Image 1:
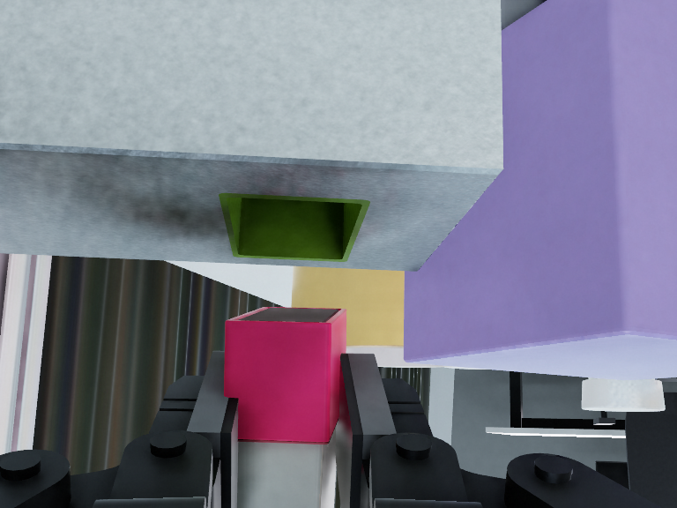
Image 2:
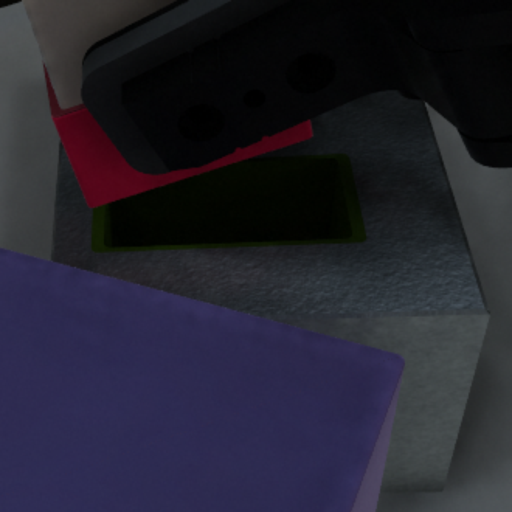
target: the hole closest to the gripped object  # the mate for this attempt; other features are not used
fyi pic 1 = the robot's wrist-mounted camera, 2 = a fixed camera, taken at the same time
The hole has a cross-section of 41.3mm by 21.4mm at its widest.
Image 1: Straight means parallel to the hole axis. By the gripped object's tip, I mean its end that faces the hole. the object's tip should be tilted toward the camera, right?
no
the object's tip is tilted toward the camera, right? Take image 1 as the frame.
yes
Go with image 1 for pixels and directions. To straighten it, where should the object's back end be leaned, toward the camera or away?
It should be leaned toward the camera.
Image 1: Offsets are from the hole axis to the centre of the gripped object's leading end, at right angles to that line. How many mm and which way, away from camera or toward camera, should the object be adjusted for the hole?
6 mm toward the camera.
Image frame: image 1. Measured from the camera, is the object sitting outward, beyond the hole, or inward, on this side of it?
Outward
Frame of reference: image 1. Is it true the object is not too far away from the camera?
No
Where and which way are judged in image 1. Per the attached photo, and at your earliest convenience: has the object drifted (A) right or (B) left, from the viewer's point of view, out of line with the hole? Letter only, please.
A
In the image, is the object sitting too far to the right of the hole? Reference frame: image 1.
Yes
